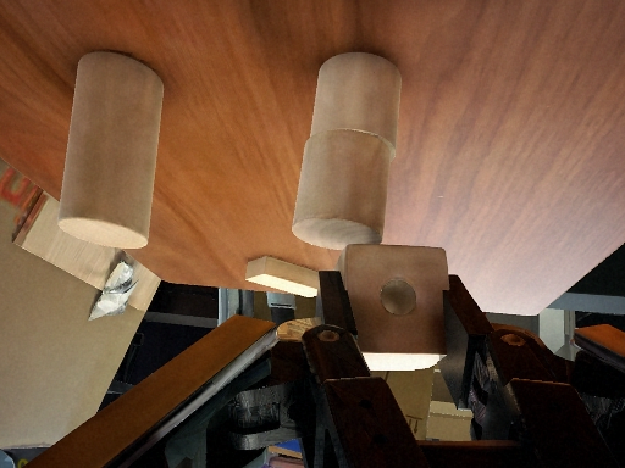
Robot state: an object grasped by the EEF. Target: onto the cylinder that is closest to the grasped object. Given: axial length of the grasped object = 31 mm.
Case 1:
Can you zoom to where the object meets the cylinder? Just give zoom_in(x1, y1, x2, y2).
zoom_in(210, 90, 530, 410)
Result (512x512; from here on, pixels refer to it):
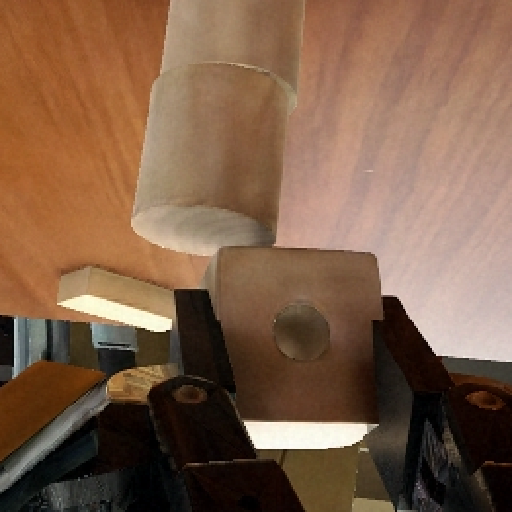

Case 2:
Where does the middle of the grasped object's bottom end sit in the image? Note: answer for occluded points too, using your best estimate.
(280, 273)

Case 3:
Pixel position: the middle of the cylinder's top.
(203, 233)

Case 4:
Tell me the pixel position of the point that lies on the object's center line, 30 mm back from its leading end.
(285, 434)

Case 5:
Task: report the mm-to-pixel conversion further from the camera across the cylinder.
1.7

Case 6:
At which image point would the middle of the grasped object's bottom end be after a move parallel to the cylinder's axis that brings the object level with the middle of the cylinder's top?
(283, 235)

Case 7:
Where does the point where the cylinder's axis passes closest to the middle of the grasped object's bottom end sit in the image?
(199, 271)

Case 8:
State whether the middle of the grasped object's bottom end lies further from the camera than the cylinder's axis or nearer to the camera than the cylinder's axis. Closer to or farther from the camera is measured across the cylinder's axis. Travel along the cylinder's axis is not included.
nearer

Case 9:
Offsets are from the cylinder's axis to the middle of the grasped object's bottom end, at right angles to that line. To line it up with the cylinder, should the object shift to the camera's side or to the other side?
the other side

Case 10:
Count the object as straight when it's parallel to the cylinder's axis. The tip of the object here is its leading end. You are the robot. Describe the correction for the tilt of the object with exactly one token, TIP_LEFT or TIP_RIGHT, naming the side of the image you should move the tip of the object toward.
TIP_RIGHT

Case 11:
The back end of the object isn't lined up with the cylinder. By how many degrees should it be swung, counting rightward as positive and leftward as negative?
-6°

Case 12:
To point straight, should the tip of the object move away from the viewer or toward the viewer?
toward

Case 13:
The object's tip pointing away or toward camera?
away

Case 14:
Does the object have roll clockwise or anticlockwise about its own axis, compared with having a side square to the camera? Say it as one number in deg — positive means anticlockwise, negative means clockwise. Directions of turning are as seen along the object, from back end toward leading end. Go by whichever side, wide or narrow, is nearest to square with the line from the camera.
-13

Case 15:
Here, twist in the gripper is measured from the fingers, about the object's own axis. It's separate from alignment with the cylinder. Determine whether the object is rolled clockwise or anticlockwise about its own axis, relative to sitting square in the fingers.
clockwise
